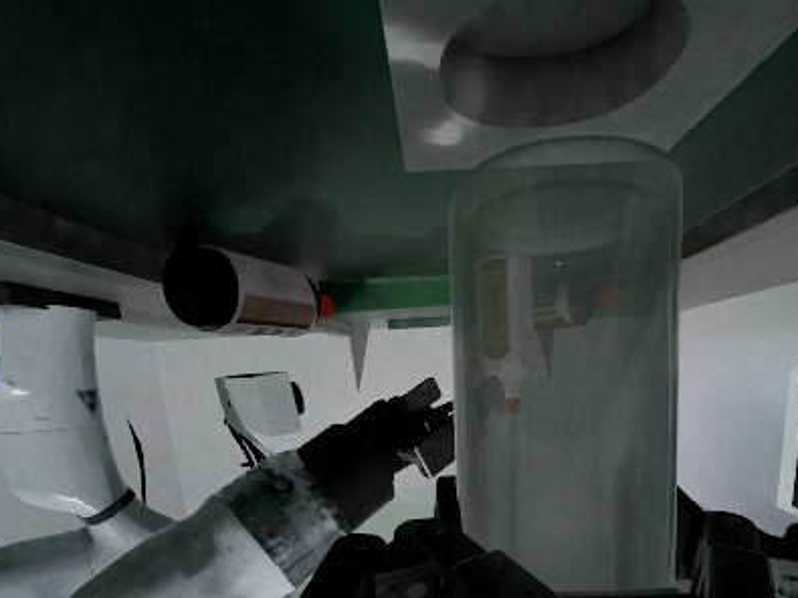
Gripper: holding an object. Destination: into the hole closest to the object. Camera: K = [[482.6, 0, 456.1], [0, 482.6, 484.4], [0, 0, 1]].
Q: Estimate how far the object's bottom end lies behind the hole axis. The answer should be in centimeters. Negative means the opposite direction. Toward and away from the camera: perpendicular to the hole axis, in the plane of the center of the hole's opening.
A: +0.05
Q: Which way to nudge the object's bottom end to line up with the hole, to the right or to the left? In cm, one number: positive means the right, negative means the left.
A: -0.02
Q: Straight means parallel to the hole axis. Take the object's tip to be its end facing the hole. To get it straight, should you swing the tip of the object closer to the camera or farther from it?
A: closer
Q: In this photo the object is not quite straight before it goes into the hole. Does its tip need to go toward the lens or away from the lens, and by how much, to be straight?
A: Toward the lens, 7.4°
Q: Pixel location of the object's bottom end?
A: [557, 196]
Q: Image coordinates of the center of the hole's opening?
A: [556, 70]
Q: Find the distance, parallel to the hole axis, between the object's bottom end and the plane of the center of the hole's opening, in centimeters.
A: 3.16 cm
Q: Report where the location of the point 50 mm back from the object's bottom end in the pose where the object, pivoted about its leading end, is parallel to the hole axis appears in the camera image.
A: [558, 369]
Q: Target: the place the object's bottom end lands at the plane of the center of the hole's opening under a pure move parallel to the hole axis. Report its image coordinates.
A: [557, 71]
